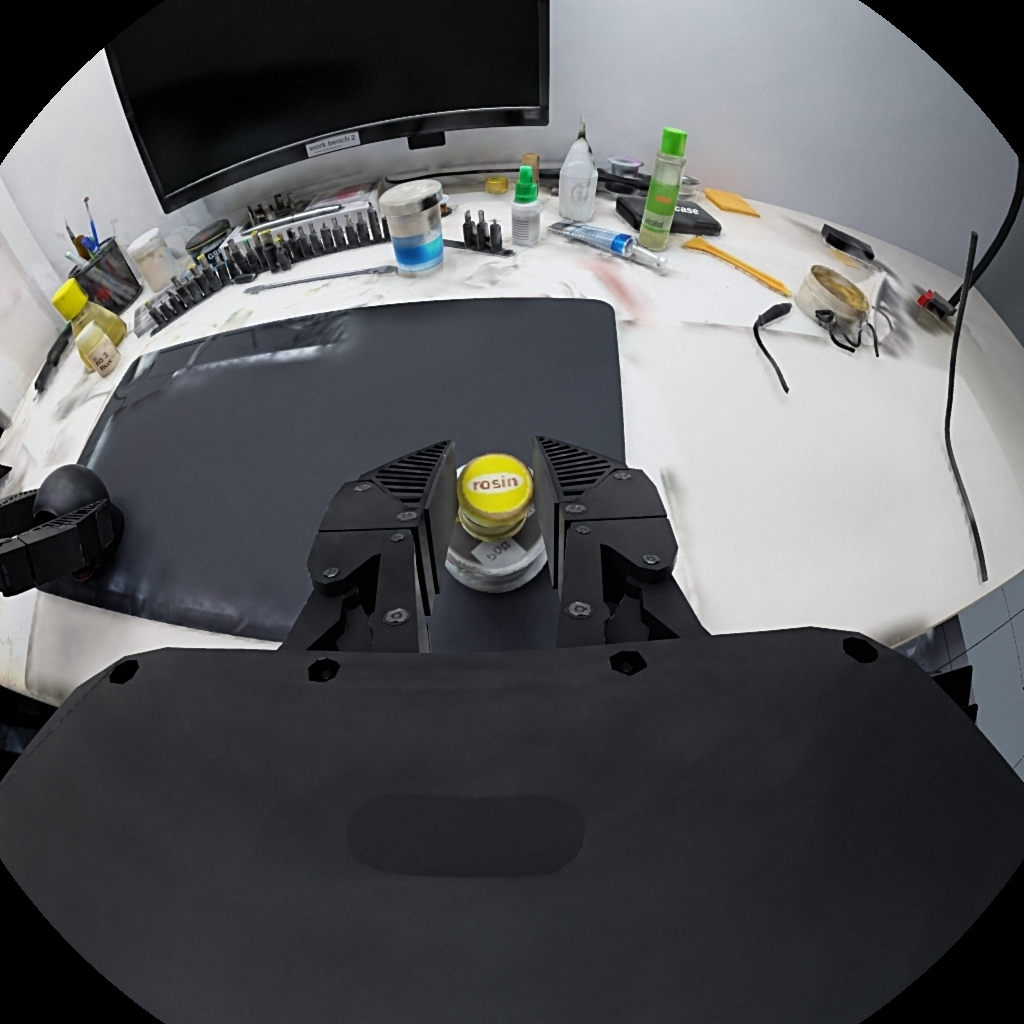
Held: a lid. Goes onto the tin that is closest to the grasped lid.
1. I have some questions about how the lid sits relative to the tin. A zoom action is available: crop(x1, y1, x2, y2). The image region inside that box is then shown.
crop(430, 440, 570, 580)
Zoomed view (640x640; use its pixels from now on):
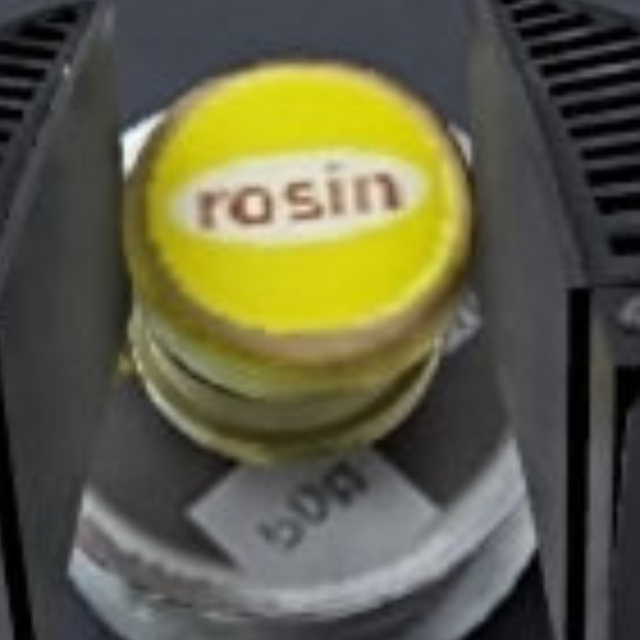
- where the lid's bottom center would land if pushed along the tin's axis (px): (306,291)
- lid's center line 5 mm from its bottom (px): (299,216)
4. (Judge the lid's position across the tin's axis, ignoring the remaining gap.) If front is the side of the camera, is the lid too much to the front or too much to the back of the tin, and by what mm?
Too much to the front, 3 mm.
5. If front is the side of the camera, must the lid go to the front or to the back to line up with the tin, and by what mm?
To the back, 3 mm.
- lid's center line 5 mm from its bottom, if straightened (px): (298,216)
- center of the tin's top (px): (280,268)
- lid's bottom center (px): (301,245)
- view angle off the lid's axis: 29 degrees
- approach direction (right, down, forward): [0.02, 0.45, 0.89]
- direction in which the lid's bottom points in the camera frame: [0.00, 0.44, 0.90]
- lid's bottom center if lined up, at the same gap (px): (273,221)
